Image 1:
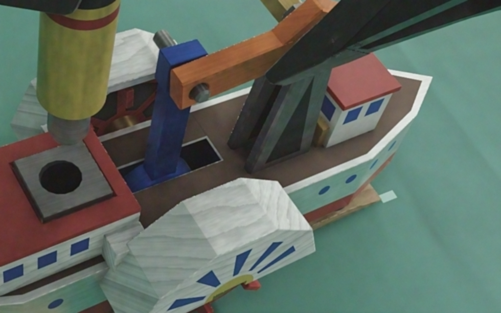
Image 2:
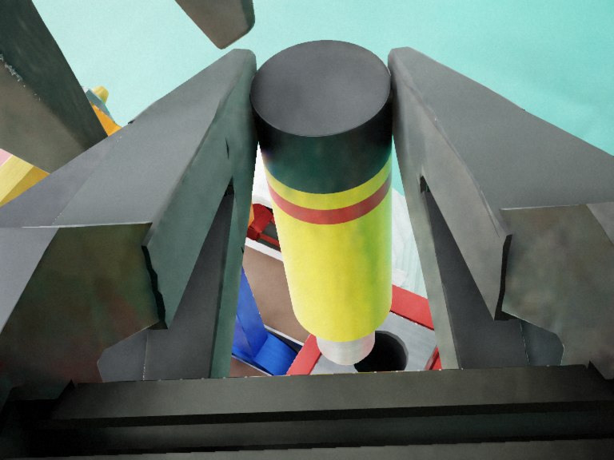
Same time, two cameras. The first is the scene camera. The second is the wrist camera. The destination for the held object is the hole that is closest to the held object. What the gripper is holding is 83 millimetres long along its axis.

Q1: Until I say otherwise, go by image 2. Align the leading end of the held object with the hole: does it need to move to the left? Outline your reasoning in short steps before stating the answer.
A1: Leading end at (346, 343), hole at (379, 355)
Gap along the axis ≈ 15.0 mm
Pushed straight in, it lands at (350, 368)
Its miss has a component of 31.0 px to the left
Scale that way ≈ 3.83 px/mm
Offset = 31.0 / 3.83 = 8.1 mm
Answer: No
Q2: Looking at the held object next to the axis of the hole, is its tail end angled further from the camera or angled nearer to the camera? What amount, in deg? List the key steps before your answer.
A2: Leading end at (346, 343)
50 mm back along its center line: (333, 217)
If it were straight, that would be at (328, 227)
The difference has a component of 10.1 px further from the camera
At about 4.33 px/mm, that's 10.1 / 4.33 = 2.3 mm
Its tail end leans asin(2.3 / 50) = 3° that way, so its leading end points nearer to the camera
Answer: 3° further
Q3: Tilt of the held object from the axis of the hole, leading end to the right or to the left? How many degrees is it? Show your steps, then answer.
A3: Leading end at (346, 343)
50 mm back along its center line: (333, 217)
If it were straight, that would be at (328, 227)
The difference has a component of 6.0 px to the right
At about 5.31 px/mm, that's 6.0 / 5.31 = 1.1 mm
Its tail end leans asin(1.1 / 50) = 1° that way, so its leading end points to the left
Answer: 1° left
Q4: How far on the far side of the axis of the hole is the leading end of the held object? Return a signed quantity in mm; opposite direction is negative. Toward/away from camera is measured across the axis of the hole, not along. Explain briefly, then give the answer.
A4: Image 2: leading end at (346, 343), hole at (379, 355)
Image 1: leading end at (67, 131), hole at (60, 177)
Let g be the gap along the axis, d the offset away from image 2's camera, and s the offset to the right in image 2
s ≈ -8.1 mm
In image 2 it looks 3.3 mm out along the axis: 0.42 g + 0.91 d + 0.05 s = 3.3
In image 1 it looks 15.5 mm out along the axis: 0.58 g - 0.42 d - 0.7 s = 15.5
Solving: g = 14.9 mm, d = -2.8 mm
Answer: -2.8
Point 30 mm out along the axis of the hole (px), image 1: (62, 122)
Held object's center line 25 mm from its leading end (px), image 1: (72, 85)
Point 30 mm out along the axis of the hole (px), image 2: (376, 300)
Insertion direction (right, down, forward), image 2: [0.11, 0.56, 0.82]
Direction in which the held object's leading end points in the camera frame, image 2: [0.09, 0.60, 0.79]
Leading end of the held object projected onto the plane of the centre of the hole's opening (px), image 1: (66, 158)
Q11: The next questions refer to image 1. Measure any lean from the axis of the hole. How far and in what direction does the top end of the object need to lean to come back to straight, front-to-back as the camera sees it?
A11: 2° away from the camera
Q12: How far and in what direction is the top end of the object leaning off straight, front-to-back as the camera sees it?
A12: 2° toward the camera
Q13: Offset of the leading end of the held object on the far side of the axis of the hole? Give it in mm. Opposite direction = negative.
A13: 8.4
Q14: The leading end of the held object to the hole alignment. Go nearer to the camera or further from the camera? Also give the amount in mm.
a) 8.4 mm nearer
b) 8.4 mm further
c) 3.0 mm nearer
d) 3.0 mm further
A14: a
